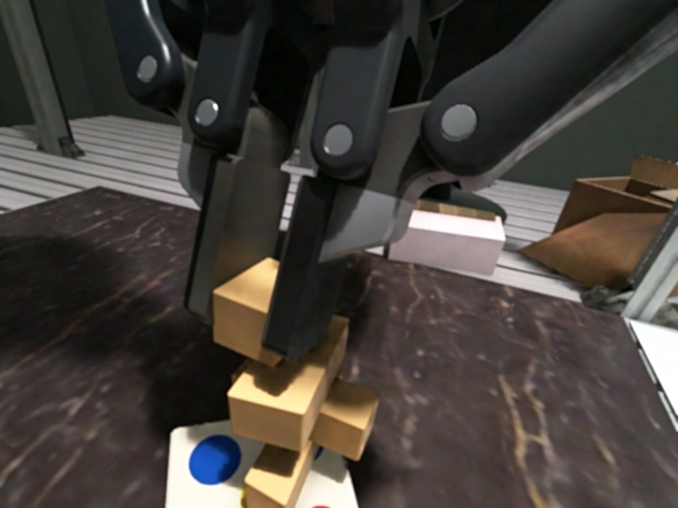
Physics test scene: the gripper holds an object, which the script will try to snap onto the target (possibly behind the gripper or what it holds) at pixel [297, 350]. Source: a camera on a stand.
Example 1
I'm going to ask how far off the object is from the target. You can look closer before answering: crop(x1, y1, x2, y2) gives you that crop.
crop(120, 198, 430, 508)
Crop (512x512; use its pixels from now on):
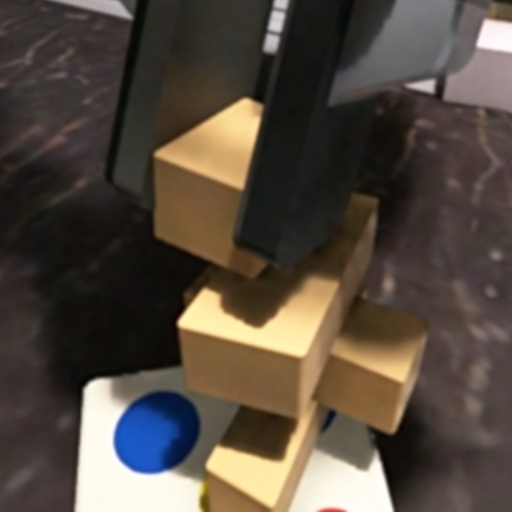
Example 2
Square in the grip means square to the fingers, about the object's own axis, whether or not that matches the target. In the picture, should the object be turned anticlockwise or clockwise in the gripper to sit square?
clockwise
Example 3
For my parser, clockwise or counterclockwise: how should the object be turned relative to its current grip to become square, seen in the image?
clockwise
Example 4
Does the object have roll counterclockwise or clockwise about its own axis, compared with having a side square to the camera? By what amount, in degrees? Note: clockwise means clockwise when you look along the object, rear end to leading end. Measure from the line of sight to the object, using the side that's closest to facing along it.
clockwise, 31 deg
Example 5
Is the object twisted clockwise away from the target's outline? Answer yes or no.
Yes
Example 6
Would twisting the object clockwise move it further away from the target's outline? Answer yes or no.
Yes
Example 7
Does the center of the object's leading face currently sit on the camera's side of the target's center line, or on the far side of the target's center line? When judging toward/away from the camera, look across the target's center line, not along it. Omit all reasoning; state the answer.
far side
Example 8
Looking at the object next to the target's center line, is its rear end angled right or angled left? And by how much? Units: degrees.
right, 3 deg
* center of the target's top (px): (293, 251)
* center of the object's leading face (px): (244, 219)
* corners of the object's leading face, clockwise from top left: (152, 237), (233, 168), (323, 203), (258, 284)
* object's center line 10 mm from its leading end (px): (247, 165)
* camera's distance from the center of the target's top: 9.3 cm
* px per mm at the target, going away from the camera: 4.7
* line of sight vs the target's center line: 45 deg
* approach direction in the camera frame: [-0.09, 0.87, 0.49]
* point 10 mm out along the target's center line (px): (295, 203)
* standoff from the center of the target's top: 5.7 mm
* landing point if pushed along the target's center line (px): (245, 246)
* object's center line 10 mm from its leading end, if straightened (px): (243, 167)
